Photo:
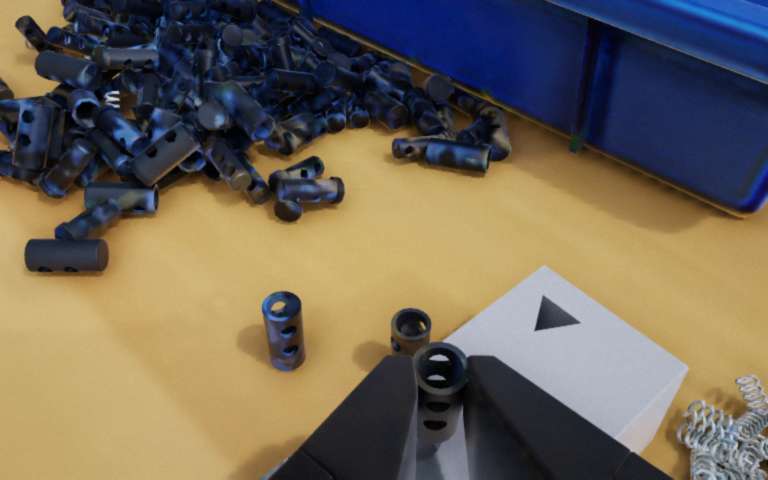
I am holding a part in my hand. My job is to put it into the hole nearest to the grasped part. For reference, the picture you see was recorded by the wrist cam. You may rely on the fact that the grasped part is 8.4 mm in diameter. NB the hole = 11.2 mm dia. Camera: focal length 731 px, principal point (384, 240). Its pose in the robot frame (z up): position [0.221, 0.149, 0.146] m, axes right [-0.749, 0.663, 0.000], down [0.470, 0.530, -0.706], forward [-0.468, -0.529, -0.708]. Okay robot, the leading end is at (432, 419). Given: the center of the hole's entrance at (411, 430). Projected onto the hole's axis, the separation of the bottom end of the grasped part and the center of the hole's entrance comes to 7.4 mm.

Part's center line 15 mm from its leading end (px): (438, 377)
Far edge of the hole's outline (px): (413, 402)
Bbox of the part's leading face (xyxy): [406, 395, 458, 444]
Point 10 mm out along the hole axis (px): (412, 398)
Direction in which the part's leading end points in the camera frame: [-0.01, 0.61, 0.80]
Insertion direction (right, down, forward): [0.00, 0.71, 0.71]
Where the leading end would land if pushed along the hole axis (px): (430, 442)
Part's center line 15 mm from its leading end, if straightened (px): (437, 365)

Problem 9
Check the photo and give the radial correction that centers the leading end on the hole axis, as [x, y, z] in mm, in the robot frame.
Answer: [0.9, -3.8, 0.0]

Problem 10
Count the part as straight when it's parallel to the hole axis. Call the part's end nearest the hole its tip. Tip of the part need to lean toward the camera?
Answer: Yes

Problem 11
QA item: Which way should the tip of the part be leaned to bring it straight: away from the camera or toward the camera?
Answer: The tip should be leaned 7° toward the camera.

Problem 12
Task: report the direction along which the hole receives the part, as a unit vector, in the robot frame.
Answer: [0.00, 0.00, -1.00]

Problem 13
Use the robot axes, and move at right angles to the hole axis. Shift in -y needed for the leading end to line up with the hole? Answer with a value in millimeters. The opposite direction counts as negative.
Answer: 3.8

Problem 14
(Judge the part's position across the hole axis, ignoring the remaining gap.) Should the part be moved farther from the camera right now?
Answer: Yes

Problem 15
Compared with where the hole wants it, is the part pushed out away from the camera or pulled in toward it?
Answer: Pulled in

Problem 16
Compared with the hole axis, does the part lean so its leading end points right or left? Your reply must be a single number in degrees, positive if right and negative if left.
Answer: -1

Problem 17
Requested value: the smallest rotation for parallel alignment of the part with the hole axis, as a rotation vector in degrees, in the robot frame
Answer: [6, -5, 0]
